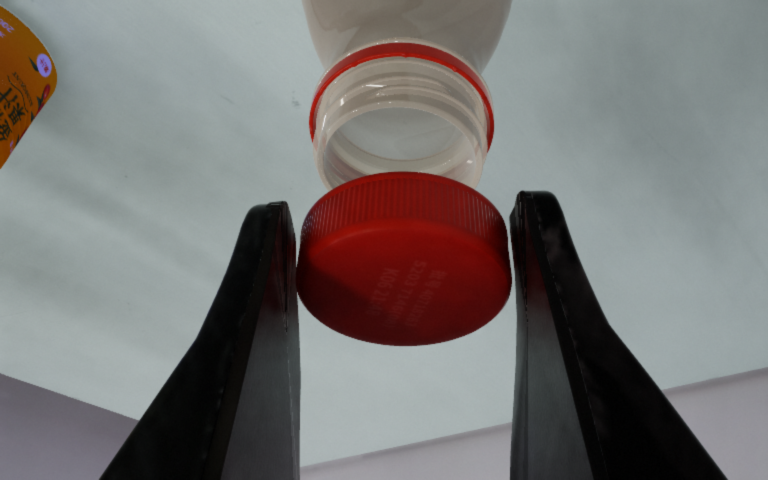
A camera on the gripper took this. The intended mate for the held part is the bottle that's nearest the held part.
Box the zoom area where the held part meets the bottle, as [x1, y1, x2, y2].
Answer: [240, 20, 540, 320]
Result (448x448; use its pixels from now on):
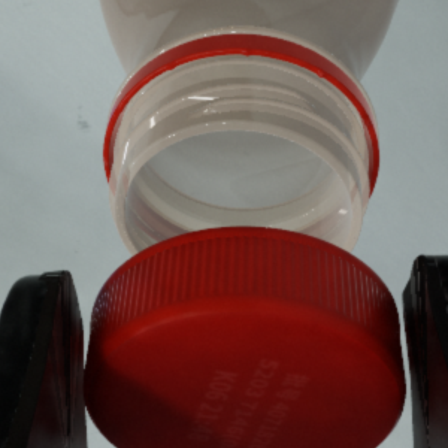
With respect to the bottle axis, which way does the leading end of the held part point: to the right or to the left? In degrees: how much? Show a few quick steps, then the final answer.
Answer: Leading end at (243, 337)
10 mm back along its center line: (243, 400)
If it were straight, that would be at (241, 401)
The difference has a component of 1.7 px to the right
At about 8.09 px/mm, that's 1.7 / 8.09 = 0.2 mm
Its back end leans asin(0.2 / 10) = 1° that way, so its leading end points to the left
Answer: Left, 1 degree
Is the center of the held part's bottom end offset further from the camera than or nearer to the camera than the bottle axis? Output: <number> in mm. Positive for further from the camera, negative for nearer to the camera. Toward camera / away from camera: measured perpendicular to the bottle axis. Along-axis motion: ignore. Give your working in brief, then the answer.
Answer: Leading end at (243, 337), bottle at (237, 223)
Gap along the axis ≈ 15.5 mm
Pushed straight on, it lands at (247, 251)
Its miss has a component of 28.0 px further from the camera
Scale that way ≈ 5.04 px/mm
Offset = 28.0 / 5.04 = 5.6 mm
Answer: +5.6
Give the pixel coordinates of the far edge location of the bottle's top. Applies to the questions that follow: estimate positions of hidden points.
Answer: (234, 304)
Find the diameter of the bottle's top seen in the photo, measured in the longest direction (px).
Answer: 248 px
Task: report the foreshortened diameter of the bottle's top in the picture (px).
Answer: 181 px
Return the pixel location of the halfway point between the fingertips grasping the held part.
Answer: (243, 350)
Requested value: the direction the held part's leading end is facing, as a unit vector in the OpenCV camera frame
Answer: [0.03, -0.77, 0.64]
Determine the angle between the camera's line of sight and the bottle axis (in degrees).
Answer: 44 degrees
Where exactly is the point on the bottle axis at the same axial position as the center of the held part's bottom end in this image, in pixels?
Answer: (233, 309)
